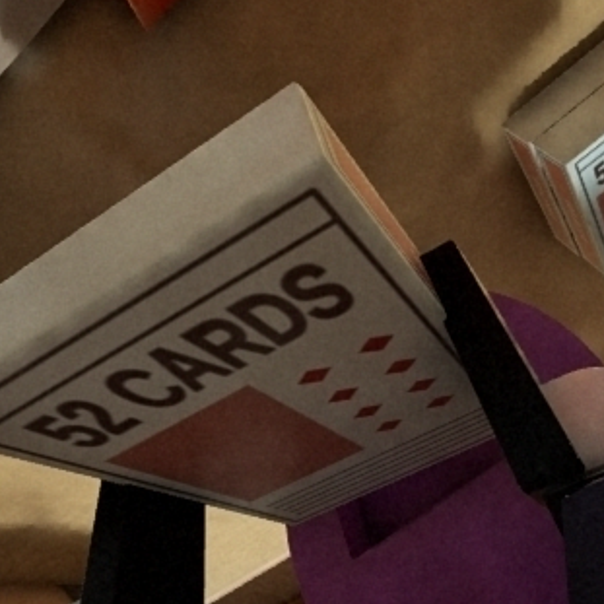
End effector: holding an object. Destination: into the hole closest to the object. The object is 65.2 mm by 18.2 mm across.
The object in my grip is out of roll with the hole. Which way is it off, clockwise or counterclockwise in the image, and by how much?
Clockwise, by 8°.
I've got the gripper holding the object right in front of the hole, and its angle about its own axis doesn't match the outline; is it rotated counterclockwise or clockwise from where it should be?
It's rotated 8° clockwise from where it should be.
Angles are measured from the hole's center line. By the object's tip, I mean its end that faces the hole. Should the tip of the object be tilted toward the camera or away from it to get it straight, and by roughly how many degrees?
Toward the camera, 3°
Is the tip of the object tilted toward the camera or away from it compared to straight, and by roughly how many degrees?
Away from the camera, 3°
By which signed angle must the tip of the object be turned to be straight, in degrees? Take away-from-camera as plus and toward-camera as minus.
-3°
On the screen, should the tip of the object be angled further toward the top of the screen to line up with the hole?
Yes
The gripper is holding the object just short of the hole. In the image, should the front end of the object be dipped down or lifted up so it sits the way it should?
up
